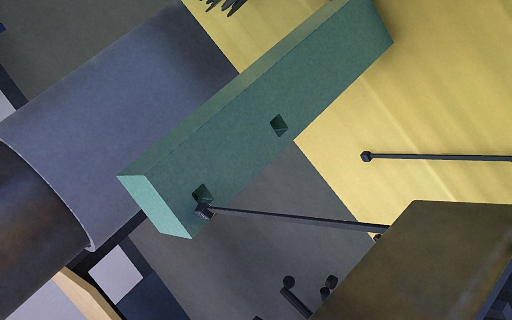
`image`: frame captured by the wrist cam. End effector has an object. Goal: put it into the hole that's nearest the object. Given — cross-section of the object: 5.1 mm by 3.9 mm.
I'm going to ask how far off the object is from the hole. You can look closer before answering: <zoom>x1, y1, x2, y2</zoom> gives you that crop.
<zoom>160, 160, 260, 260</zoom>
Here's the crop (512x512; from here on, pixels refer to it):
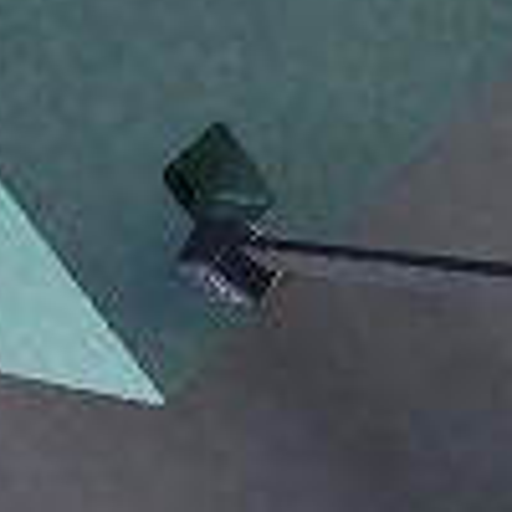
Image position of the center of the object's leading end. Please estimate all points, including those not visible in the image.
[211, 257]
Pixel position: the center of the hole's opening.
[219, 187]
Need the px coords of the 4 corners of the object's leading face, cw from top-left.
[198, 211], [254, 254], [224, 303], [167, 261]
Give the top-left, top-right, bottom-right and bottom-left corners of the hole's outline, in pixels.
[158, 174], [220, 117], [279, 199], [218, 257]
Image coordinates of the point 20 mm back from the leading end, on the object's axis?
[372, 277]
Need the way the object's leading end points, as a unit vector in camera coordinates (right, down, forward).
[-0.56, 0.02, 0.83]
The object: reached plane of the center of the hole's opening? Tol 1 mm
yes
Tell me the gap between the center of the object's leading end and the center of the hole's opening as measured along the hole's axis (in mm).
0.5
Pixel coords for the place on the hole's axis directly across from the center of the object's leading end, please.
[222, 187]
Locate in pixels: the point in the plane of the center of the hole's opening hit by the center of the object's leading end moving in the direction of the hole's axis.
[208, 257]
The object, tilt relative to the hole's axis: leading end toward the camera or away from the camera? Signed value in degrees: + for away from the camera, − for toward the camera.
-1
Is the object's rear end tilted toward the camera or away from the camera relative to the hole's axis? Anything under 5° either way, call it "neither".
neither
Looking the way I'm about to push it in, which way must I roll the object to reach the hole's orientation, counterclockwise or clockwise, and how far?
Clockwise, 16°.
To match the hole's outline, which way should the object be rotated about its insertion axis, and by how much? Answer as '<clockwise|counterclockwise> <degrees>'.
clockwise 16
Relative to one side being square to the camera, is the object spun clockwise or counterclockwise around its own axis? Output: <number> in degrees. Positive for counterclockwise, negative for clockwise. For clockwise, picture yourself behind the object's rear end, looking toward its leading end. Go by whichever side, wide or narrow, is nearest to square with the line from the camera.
-27
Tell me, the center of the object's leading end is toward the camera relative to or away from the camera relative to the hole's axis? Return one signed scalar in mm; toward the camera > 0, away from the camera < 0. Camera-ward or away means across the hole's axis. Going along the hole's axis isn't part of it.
0.4
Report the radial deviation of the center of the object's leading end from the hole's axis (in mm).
4.7
